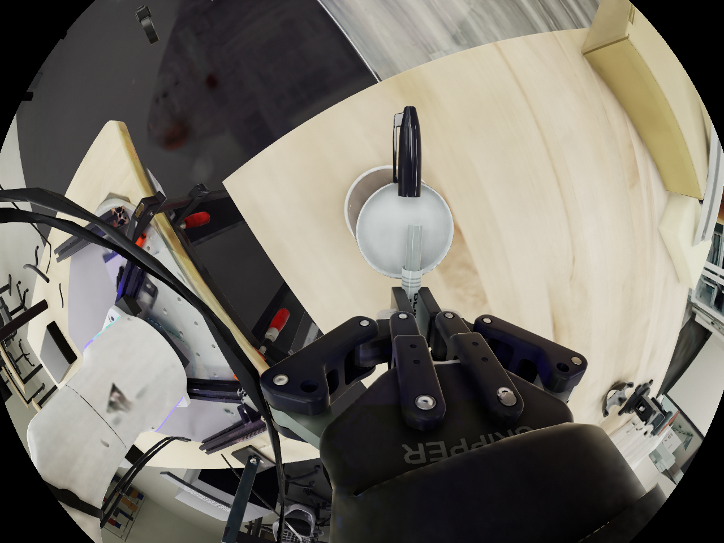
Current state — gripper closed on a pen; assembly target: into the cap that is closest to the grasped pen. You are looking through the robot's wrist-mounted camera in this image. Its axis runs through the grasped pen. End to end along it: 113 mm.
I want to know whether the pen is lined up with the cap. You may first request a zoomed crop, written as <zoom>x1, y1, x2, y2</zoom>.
<zoom>330, 160, 450, 280</zoom>
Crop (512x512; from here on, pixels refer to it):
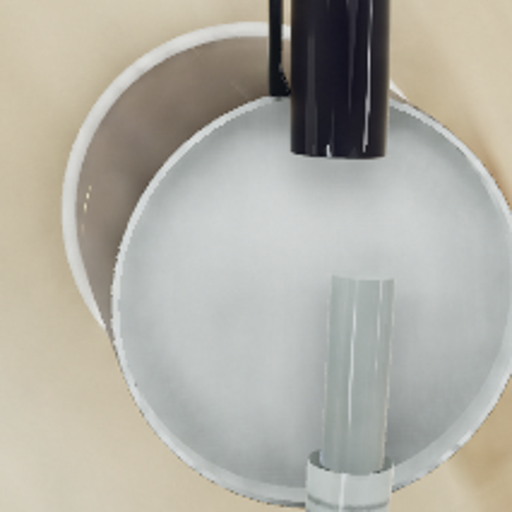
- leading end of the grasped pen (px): (362, 274)
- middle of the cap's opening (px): (338, 155)
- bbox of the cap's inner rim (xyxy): [298, 151, 377, 158]
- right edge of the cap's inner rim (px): (377, 157)
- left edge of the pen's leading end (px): (329, 272)
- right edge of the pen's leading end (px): (395, 276)
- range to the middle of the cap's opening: 14.9 cm
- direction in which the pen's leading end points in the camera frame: [0.01, -0.94, -0.33]
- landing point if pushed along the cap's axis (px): (367, 155)
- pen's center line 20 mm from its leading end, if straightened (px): (355, 415)
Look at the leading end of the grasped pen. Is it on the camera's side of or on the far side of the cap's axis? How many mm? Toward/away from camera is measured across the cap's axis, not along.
Can't tell exactly from this view: somewhere between 8 mm to the camera's side and 9 mm to the far side. A closer look or another angle would help.
